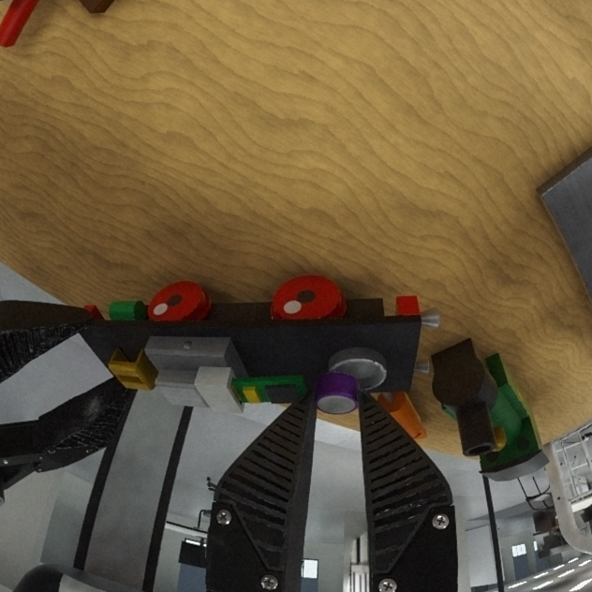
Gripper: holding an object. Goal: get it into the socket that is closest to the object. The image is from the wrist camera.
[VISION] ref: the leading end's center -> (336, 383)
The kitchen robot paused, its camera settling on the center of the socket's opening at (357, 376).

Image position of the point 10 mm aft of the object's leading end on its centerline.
(336, 404)
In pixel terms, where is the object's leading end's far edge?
(337, 394)
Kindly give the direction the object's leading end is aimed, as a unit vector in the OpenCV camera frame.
[0.02, -0.65, 0.76]
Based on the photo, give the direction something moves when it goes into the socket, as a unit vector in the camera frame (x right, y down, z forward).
[0.02, -0.66, 0.75]
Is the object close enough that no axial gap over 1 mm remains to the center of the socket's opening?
Yes
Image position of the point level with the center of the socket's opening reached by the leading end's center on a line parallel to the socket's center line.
(336, 383)
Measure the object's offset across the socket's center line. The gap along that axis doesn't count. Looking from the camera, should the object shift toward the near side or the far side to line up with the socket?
Near side
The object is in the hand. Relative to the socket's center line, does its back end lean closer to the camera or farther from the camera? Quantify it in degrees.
0°
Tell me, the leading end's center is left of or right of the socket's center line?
Left
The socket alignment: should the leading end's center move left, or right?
Right
